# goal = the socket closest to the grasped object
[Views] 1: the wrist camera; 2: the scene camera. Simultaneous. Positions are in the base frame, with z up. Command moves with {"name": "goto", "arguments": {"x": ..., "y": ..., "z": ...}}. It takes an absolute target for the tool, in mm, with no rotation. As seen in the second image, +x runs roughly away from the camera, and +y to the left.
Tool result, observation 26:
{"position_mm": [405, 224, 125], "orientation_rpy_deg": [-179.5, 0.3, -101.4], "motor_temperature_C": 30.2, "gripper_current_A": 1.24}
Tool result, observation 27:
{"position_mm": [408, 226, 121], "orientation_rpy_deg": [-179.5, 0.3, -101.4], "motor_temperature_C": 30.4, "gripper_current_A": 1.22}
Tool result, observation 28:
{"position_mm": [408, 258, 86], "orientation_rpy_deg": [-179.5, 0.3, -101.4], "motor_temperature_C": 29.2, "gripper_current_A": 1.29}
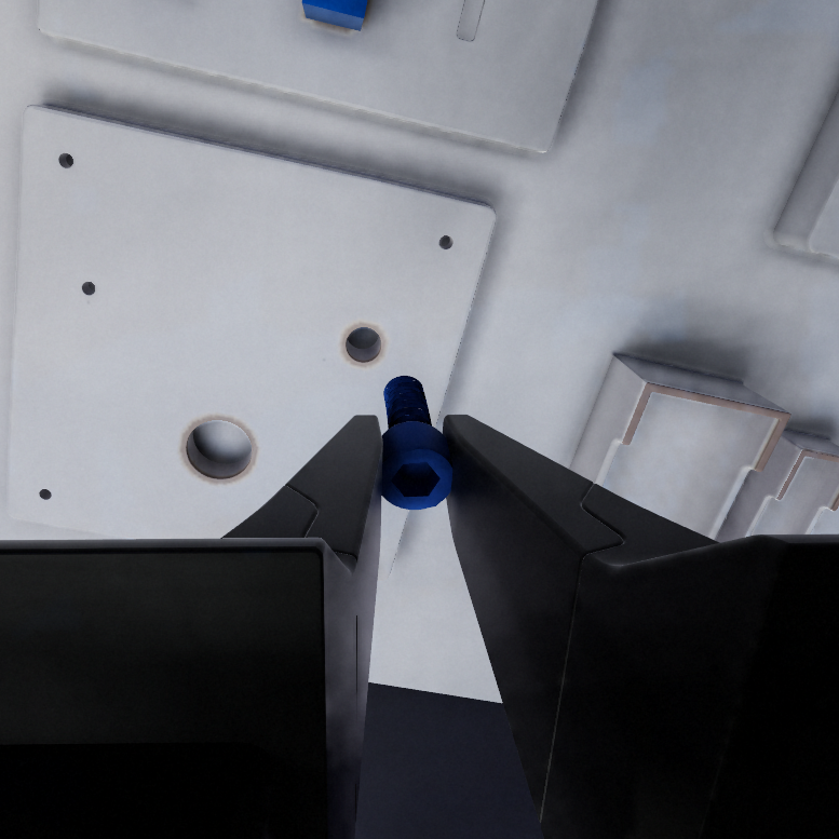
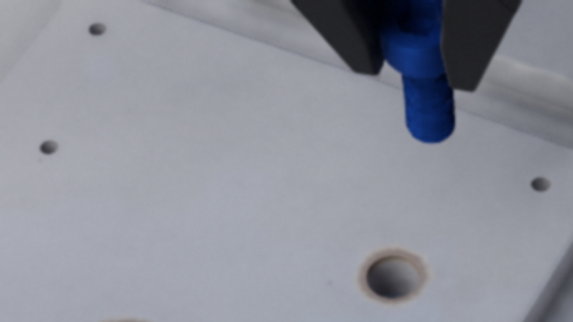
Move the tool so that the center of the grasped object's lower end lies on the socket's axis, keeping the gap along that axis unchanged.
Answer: {"name": "goto", "arguments": {"x": 406, "y": 265, "z": 86}}
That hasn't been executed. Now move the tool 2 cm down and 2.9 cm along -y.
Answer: {"name": "goto", "arguments": {"x": 408, "y": 229, "z": 66}}
